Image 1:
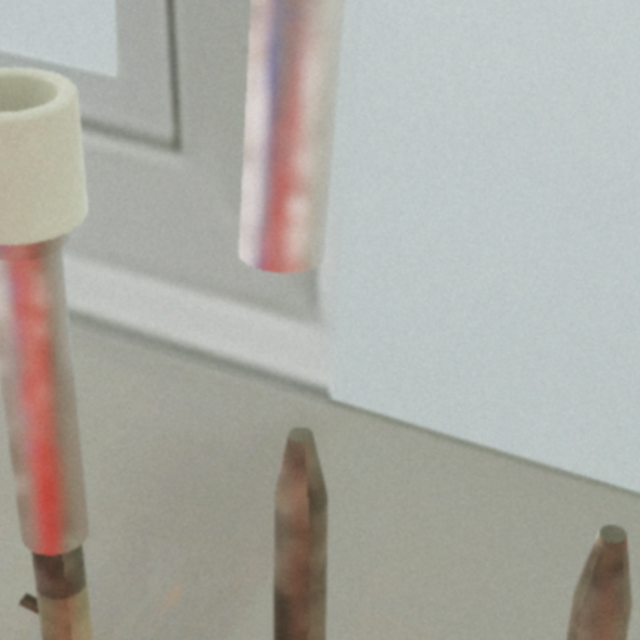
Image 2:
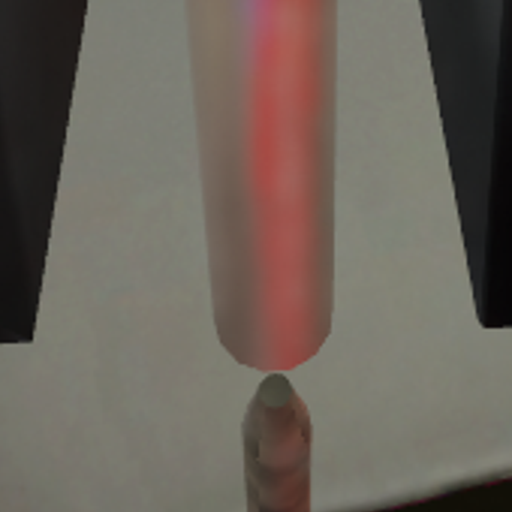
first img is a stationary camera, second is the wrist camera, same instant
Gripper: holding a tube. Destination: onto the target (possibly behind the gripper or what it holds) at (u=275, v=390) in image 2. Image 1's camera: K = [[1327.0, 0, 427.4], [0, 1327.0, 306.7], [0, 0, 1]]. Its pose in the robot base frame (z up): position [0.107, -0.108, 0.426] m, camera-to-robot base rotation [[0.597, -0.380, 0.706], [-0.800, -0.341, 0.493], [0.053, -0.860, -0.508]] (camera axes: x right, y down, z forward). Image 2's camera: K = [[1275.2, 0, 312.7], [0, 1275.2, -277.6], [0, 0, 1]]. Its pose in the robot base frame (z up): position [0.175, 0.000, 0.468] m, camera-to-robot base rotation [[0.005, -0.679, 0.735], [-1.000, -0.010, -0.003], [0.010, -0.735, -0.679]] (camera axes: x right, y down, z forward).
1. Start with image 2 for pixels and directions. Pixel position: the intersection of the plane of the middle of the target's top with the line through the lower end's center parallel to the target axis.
(276, 431)
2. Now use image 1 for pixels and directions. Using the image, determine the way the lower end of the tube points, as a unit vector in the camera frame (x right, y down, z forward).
[-0.11, 0.90, 0.43]
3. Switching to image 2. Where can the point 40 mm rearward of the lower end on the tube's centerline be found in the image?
(263, 56)
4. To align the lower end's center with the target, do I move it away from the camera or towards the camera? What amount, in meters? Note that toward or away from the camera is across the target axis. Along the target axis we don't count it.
Away, 0.0047 m
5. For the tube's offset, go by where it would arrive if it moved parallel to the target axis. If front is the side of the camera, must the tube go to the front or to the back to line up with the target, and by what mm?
To the back, 4.7 mm.
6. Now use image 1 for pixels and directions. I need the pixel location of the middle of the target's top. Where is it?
(300, 434)
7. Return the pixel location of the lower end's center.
(281, 255)
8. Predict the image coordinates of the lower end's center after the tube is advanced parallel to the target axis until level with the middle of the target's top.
(282, 448)
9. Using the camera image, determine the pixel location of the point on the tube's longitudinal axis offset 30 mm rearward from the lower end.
(294, 46)
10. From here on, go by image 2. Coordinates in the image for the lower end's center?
(273, 312)
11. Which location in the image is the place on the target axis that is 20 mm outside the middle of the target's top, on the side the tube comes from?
(273, 321)
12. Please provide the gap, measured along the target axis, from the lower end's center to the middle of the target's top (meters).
0.0338 m
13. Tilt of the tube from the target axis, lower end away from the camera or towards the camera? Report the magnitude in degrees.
Towards, 6 deg
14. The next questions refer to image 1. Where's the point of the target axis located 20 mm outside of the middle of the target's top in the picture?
(301, 325)
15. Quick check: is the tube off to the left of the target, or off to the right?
It's off to the left.
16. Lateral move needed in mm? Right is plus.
2.9 mm
